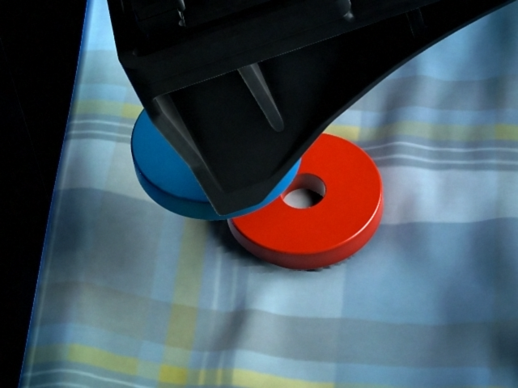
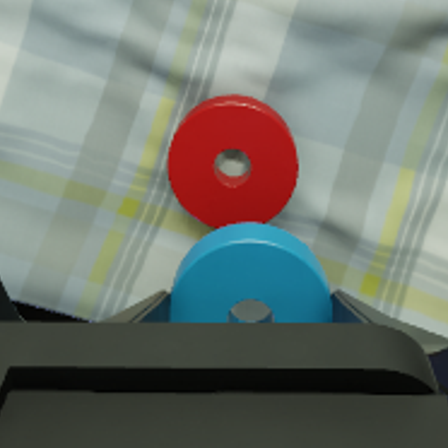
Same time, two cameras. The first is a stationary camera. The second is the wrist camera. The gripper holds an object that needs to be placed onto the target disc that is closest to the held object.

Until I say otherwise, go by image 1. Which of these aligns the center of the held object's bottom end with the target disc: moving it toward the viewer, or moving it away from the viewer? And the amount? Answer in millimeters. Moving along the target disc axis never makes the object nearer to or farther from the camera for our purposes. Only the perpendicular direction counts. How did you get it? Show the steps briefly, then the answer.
Image 1: leading end at (218, 154), target disc at (302, 190)
Image 2: leading end at (250, 299), target disc at (232, 167)
Let g be the gap along the axis, d the offset away from image 1's camera, and s the offset to the right in image 1
s ≈ -21.7 mm
In image 1 it looks 12.1 mm out along the axis: 0.64 g + 0.77 d + 0.03 s = 12.1
In image 2 it looks 8.3 mm across the axis (right is positive): -1.0 d - 0.02 s = 8.3
Solving: g = 29.4 mm, d = -7.9 mm
Answer: away, 7.9 mm
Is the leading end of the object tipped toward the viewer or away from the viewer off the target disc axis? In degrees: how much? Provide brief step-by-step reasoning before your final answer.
If it were straight, the object would be seen about 41° from end-on
It's seen about 40° from end-on
Its rear end leans 41 - 40 = 1° toward the viewer, so its leading end points away from the viewer
Answer: away, 1°
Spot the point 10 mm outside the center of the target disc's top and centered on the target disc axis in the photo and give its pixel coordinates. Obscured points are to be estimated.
(300, 167)
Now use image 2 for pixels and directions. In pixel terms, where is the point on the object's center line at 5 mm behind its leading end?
(250, 313)
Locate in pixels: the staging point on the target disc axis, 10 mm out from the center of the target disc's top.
(230, 184)
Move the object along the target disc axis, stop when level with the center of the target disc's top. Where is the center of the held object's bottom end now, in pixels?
(251, 231)
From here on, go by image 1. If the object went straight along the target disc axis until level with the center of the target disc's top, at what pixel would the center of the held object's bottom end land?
(229, 222)
